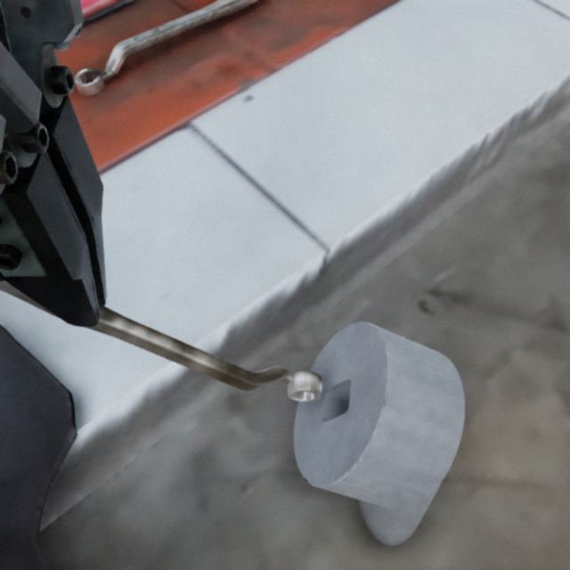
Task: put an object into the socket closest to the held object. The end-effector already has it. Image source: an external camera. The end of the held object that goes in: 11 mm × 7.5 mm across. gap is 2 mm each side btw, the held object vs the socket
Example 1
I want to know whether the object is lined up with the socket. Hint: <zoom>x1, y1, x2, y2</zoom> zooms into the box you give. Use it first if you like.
<zoom>220, 310, 390, 480</zoom>
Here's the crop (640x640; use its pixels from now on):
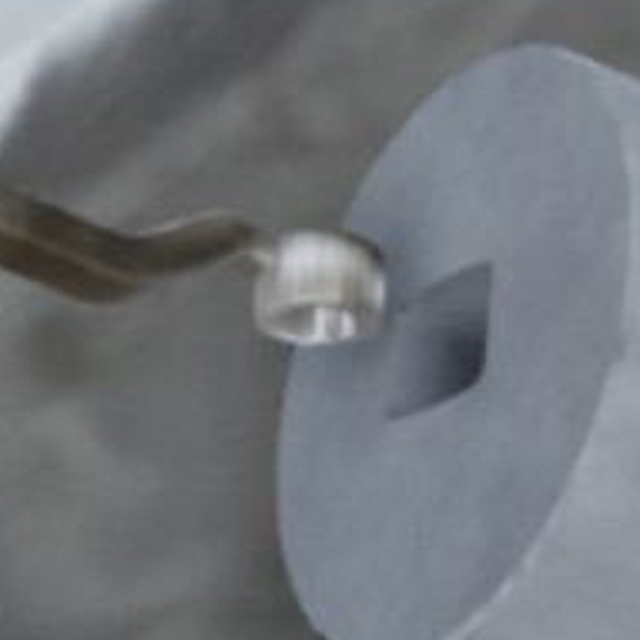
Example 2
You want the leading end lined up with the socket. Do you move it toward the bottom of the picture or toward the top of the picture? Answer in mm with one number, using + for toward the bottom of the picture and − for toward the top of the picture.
0.9
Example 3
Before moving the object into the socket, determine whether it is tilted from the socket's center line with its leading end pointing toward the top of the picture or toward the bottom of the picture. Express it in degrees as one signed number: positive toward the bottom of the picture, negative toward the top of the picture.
2
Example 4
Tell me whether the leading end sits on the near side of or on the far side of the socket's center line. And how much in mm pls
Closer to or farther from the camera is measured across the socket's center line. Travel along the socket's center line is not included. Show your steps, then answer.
Leading end at (372, 307), socket at (437, 341)
Gap along the axis ≈ 2.5 mm
Pushed straight in, it lands at (396, 315)
Its miss has a component of 46.9 px to the far side
Scale that way ≈ 5.61 px/mm
Offset = 46.9 / 5.61 = 8.4 mm
Answer: Far side, 8.4 mm
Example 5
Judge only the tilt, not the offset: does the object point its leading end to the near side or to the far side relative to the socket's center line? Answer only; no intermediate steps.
Far side
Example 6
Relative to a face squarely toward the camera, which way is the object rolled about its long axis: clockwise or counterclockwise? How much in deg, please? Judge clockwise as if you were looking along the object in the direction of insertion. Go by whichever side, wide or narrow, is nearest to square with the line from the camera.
Counterclockwise, 29°
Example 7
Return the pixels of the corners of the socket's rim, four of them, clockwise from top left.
(396, 302), (494, 252), (482, 385), (382, 428)
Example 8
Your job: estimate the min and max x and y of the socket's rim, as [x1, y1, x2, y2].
[382, 252, 494, 428]
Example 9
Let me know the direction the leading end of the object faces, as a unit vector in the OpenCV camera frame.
[0.82, 0.41, 0.41]
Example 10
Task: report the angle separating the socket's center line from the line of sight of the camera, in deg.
61°
